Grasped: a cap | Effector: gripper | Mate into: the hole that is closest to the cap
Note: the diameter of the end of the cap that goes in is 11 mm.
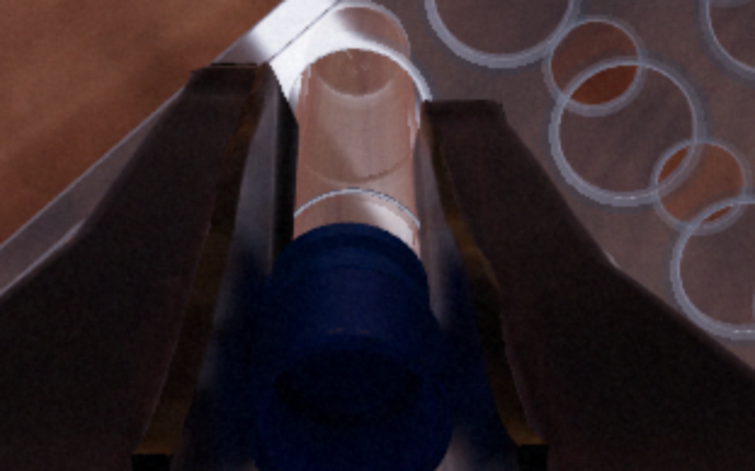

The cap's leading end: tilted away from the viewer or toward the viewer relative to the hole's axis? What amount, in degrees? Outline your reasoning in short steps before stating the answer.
Leading end at [347, 280]
10 mm back along its center line: [347, 363]
If it were straight, that would be at [345, 335]
The difference has a component of 29.4 px away from the viewer
At about 14.72 px/mm, that's 29.4 / 14.72 = 2.0 mm
Its tail end leans asin(2.0 / 10) = 12° that way, so its leading end points toward the viewer
Answer: 12° toward

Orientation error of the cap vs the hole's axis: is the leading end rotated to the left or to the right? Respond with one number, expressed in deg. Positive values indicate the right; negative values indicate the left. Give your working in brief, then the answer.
Leading end at [347, 280]
10 mm back along its center line: [347, 363]
If it were straight, that would be at [345, 335]
The difference has a component of 3.5 px to the right
At about 15.74 px/mm, that's 3.5 / 15.74 = 0.2 mm
Its tail end leans asin(0.2 / 10) = 1° that way, so its leading end points to the left
Answer: -1

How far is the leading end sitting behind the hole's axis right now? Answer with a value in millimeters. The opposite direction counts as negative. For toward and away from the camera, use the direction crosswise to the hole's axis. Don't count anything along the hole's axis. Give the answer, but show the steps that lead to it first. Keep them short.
Leading end at [347, 280], hole at [352, 266]
Gap along the axis ≈ 11.6 mm
Pushed straight in, it lands at [350, 226]
Its miss has a component of 39.3 px toward the viewer
Scale that way ≈ 12.8 px/mm
Offset = 39.3 / 12.8 = 3.1 mm
Answer: -3.1
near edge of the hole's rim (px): [356, 192]
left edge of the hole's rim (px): [275, 263]
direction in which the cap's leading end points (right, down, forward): [-0.03, -0.43, 0.90]
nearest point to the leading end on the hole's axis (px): [350, 323]
